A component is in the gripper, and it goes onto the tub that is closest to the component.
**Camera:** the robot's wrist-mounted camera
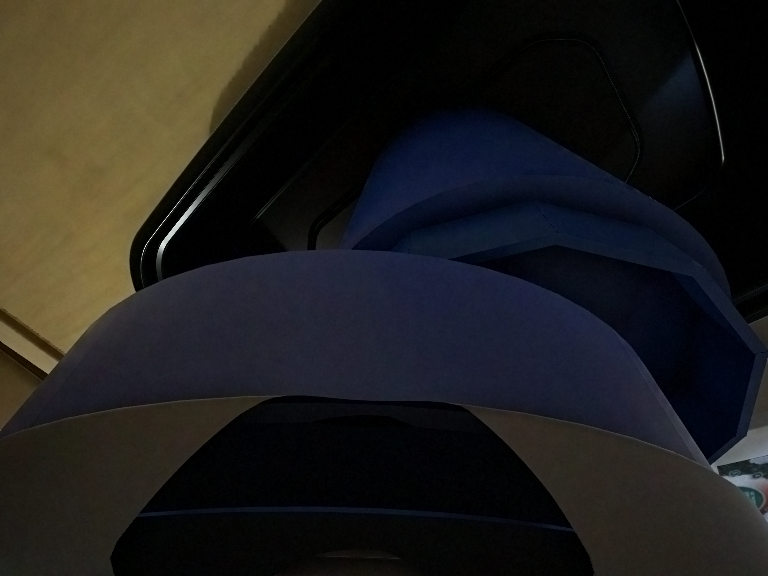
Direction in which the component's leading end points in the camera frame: [0.01, -0.65, 0.76]
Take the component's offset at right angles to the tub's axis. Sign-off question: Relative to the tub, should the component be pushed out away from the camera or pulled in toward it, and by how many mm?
Out away from the camera, 4.2 mm
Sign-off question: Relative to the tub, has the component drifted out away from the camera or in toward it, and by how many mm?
In toward the camera, 4.2 mm
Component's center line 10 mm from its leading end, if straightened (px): x=351, y=546
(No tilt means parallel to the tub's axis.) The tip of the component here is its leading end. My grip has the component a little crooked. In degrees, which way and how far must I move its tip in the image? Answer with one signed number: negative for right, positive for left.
-2°
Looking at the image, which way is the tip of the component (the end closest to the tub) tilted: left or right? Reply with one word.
left
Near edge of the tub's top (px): x=533, y=235
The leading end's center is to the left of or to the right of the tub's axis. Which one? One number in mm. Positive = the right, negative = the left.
-22.9
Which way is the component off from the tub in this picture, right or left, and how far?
Left, 22.9 mm
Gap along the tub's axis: 8.8 mm
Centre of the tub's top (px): x=517, y=429
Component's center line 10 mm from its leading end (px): x=358, y=551
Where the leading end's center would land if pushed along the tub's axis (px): x=369, y=414
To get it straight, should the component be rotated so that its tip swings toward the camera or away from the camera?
Away from the camera
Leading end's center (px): x=362, y=465
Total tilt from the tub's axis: 10°
